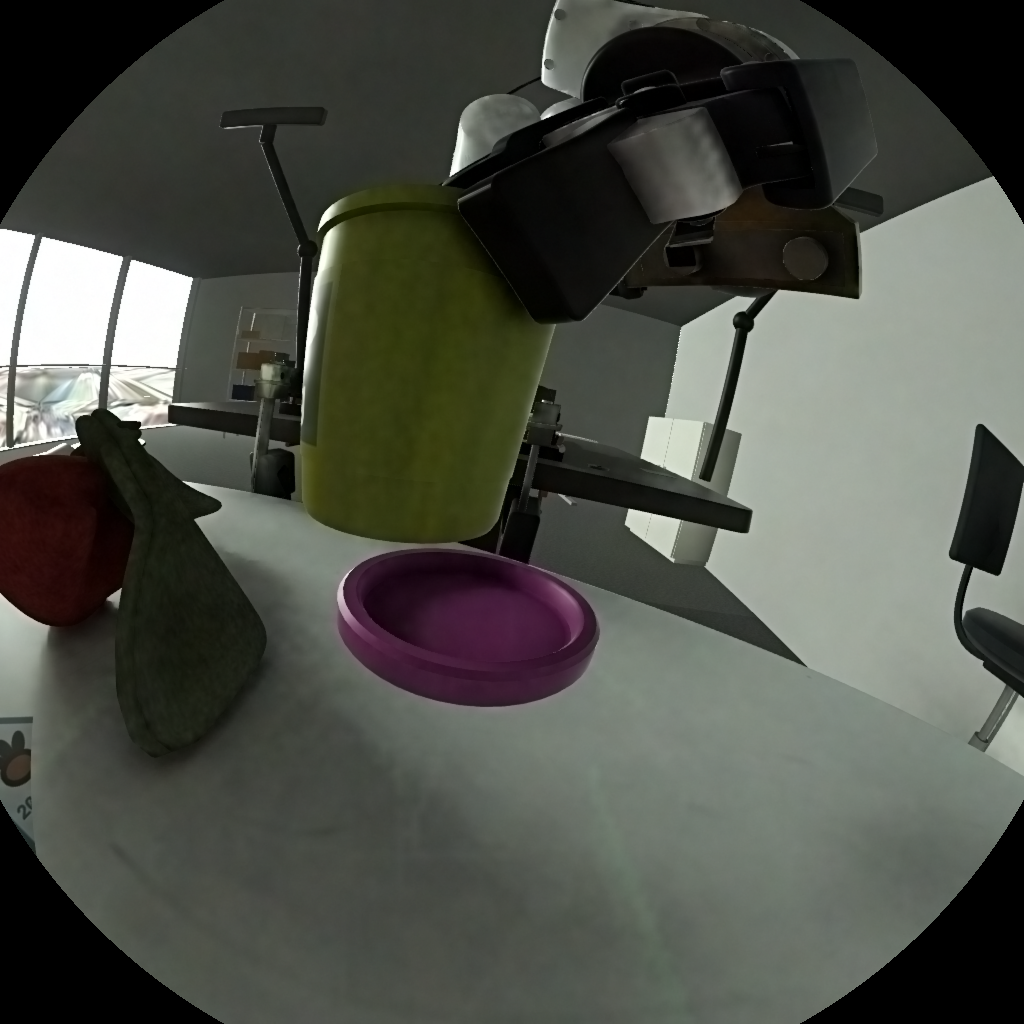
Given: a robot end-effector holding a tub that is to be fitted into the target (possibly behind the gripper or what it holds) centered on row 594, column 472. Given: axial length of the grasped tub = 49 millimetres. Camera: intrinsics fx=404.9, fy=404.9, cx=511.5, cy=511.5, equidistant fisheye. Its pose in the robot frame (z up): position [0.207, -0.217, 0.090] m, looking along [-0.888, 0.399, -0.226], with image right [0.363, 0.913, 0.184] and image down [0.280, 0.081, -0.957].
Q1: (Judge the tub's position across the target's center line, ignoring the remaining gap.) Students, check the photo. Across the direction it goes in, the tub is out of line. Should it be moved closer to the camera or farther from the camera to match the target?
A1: Closer
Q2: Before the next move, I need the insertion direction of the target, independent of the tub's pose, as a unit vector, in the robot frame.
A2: [0.00, 0.00, -1.00]
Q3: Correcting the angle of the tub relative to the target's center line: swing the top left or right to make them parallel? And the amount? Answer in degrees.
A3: right, 1°
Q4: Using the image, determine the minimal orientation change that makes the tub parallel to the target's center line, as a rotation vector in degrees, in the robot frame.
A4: [-1, 0, 0]
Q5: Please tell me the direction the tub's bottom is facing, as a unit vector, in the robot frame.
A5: [0.00, 0.02, -1.00]
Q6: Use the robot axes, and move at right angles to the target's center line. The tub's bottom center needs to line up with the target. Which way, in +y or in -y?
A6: +y
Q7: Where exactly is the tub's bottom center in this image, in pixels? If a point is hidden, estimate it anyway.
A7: (400, 510)
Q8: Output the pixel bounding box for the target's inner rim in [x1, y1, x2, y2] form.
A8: [359, 553, 580, 659]
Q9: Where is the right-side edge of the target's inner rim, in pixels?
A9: (578, 605)
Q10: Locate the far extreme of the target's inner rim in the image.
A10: (468, 554)
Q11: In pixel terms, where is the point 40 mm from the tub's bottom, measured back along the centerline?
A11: (432, 296)
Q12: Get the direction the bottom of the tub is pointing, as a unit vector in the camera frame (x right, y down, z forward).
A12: [-0.17, 0.96, 0.23]
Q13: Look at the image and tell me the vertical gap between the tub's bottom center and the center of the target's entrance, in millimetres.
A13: 13 mm
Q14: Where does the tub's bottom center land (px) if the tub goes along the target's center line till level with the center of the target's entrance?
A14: (393, 573)
